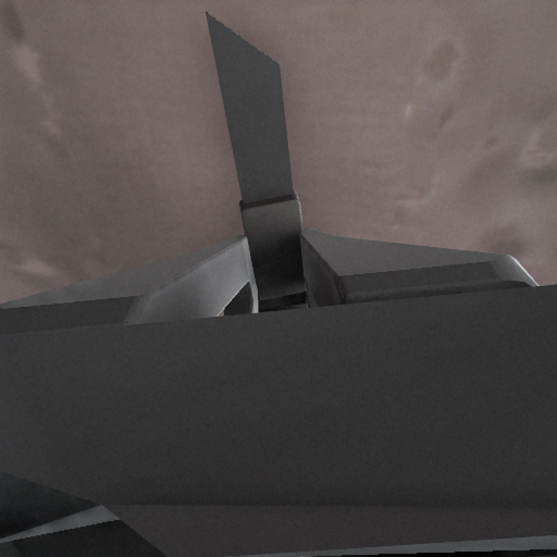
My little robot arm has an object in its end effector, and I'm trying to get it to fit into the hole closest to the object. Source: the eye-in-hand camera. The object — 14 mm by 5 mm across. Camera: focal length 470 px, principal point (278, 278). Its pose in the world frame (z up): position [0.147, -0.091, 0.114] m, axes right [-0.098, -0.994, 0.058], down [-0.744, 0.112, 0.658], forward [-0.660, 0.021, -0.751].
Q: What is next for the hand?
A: Roll the object 7 degrees clockwise, as seen from its tail end. Then push it straight in.

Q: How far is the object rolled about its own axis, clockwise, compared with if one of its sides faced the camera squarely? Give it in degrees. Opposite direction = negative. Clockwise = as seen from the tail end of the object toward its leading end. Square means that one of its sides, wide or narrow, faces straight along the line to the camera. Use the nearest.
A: -5

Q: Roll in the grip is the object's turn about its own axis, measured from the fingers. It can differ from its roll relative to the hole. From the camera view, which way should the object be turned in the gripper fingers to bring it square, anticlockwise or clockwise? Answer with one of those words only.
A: clockwise

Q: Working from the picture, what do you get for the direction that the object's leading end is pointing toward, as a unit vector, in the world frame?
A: [-1.00, -0.02, -0.02]

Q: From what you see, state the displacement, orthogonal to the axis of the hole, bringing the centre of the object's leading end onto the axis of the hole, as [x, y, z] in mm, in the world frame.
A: [0.0, -0.2, -0.6]

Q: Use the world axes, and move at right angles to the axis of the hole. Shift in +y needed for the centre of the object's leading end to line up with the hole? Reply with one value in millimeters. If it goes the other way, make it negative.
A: -0.2

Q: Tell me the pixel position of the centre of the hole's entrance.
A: (283, 292)

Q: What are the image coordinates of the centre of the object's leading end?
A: (282, 290)

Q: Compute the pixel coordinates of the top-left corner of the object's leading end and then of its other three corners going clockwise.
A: (256, 290), (305, 279), (309, 291), (258, 302)

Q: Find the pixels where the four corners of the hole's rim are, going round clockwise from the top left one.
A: (248, 284), (315, 276), (320, 302), (248, 310)

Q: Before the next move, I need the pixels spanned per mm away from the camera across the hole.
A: 2.5

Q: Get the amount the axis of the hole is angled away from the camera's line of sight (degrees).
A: 47 degrees

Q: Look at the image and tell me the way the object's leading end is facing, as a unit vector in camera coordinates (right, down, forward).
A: [0.11, 0.73, 0.67]

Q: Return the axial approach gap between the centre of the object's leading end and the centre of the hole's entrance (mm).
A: 1.3 mm

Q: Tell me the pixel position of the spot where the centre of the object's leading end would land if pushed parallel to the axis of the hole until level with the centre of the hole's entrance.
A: (282, 294)
